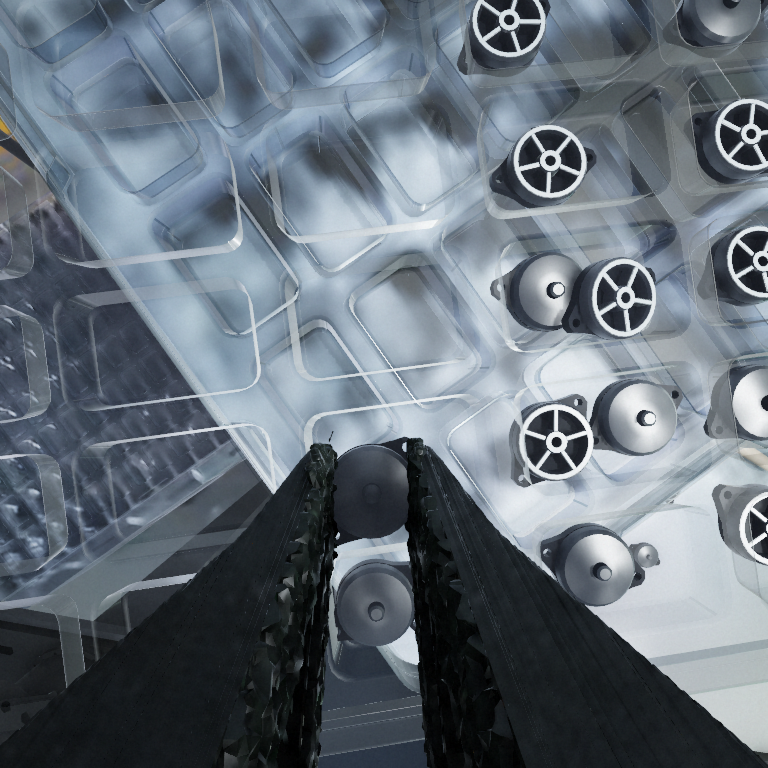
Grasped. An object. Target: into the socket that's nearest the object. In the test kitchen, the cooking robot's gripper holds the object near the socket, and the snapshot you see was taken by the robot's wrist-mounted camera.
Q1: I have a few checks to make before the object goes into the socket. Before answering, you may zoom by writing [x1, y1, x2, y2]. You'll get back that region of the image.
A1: [180, 260, 620, 700]
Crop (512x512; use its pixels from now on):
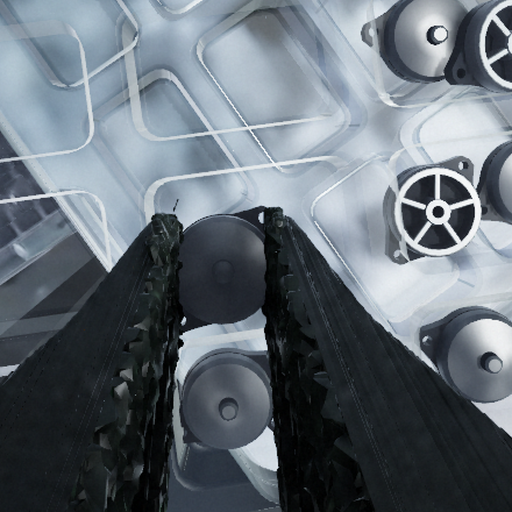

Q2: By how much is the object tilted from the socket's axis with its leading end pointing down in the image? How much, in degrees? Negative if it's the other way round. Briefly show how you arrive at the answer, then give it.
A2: Leading end at [222, 266]
10 mm back along its center line: [223, 273]
If it were straight, that would be at [223, 278]
The difference has a component of 5.0 px up in the image
At about 6.14 px/mm, that's 5.0 / 6.14 = 0.8 mm
Its back end leans asin(0.8 / 10) = 5° that way, so its leading end points down in the image
So: 5

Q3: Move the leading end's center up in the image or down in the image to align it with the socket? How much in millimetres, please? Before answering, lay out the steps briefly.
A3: Leading end at [222, 266], socket at [256, 233]
Gap along the axis ≈ 6.6 mm
Pushed straight in, it lands at [221, 260]
Its miss has a component of 26.3 px down in the image
Scale that way ≈ 5.21 px/mm
Offset = 26.3 / 5.21 = 5.0 mm
So: up, 5.0 mm

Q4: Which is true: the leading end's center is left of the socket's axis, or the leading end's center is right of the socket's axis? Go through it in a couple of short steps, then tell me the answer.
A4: Leading end at [222, 266], socket at [256, 233]
Gap along the axis ≈ 6.6 mm
Pushed straight in, it lands at [221, 260]
Its miss has a component of 34.3 px left
Scale that way ≈ 5.18 px/mm
Offset = 34.3 / 5.18 = 6.6 mm
So: left
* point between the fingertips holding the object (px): [222, 240]
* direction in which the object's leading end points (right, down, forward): [-0.04, 0.10, 0.99]
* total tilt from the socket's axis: 5°
